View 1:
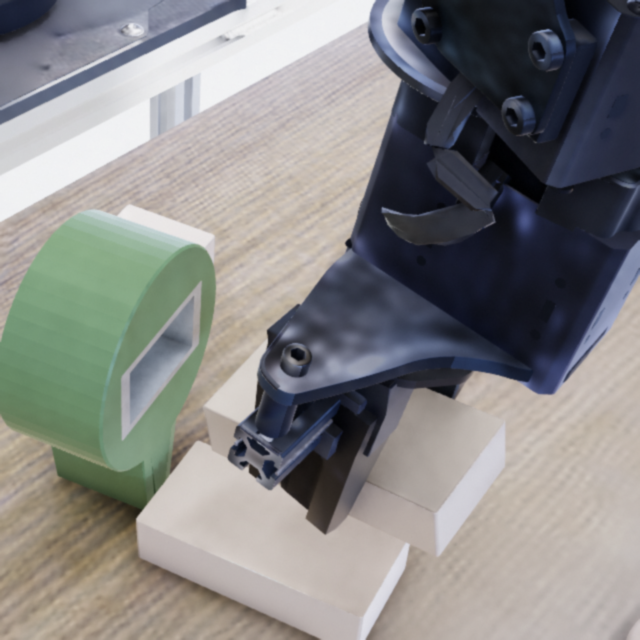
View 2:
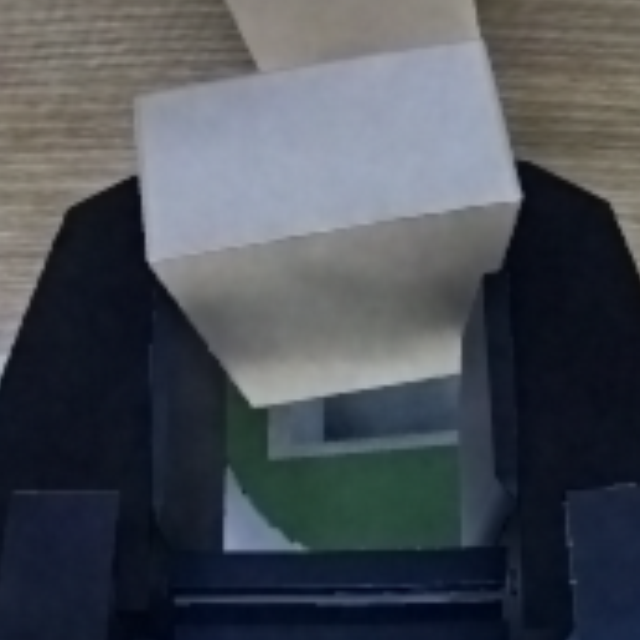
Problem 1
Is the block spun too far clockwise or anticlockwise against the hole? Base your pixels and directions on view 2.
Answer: anticlockwise
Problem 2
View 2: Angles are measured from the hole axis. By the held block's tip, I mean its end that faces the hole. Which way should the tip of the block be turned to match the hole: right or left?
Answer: Right
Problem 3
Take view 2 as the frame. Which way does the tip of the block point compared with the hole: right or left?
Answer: Left
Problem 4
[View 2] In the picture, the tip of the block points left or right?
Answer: left
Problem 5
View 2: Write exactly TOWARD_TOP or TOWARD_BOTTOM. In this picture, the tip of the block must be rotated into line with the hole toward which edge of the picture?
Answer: TOWARD_BOTTOM
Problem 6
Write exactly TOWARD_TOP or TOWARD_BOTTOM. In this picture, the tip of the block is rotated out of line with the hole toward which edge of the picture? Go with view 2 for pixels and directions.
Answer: TOWARD_TOP
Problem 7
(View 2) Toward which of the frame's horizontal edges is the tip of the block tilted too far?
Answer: Toward the top edge
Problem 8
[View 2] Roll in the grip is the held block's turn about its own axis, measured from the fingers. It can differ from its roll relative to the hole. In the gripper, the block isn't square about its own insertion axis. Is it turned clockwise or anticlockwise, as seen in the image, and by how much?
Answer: anticlockwise, 8.2°
